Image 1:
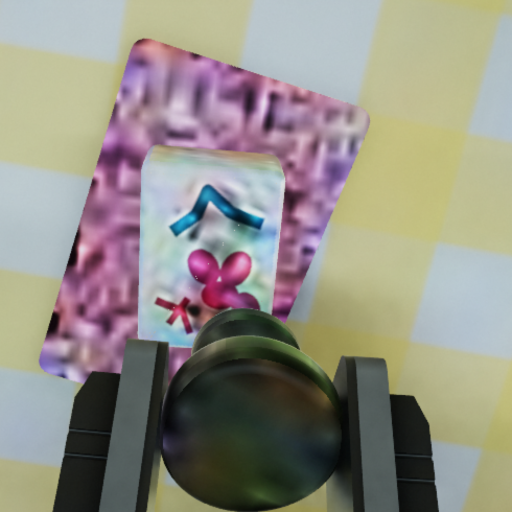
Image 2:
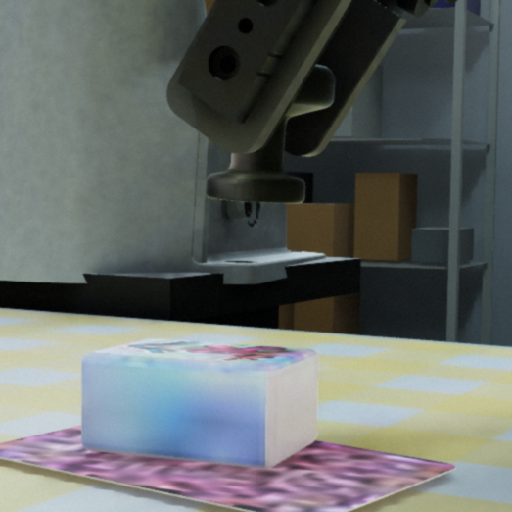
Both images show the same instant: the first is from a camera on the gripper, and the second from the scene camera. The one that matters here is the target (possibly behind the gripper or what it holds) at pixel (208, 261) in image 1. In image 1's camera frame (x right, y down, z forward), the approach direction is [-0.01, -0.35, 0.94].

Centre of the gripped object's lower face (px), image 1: [246, 356]
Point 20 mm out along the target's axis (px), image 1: [207, 293]
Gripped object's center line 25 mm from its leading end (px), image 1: [248, 427]
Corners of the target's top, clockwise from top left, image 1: [142, 161], [286, 170], [269, 354], [136, 346]
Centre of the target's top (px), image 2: [202, 350]
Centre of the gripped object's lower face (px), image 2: [254, 200]
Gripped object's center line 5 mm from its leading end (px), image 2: [255, 176]
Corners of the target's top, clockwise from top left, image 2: [78, 352], [144, 336], [321, 348], [272, 366]
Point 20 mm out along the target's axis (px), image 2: [204, 255]
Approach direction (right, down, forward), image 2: [-0.01, 1.00, 0.08]
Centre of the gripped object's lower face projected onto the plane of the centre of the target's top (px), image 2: [252, 348]
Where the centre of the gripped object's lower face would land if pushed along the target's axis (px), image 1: [242, 298]
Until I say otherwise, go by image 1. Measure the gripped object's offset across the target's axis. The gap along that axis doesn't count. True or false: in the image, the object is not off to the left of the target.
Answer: True
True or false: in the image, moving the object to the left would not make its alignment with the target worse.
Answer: True
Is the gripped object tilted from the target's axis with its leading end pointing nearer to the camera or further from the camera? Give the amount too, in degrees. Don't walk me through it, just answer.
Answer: Nearer, 3 deg
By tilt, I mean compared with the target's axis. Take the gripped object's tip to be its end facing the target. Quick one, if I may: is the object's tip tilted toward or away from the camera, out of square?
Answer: Toward
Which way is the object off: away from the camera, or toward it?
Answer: away
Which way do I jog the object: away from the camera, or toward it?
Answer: toward
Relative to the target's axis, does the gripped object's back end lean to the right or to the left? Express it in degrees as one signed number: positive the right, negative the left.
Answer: -1
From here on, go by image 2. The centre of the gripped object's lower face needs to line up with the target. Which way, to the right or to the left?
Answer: Left
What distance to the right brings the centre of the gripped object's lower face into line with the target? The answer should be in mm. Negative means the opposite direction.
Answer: -10.5
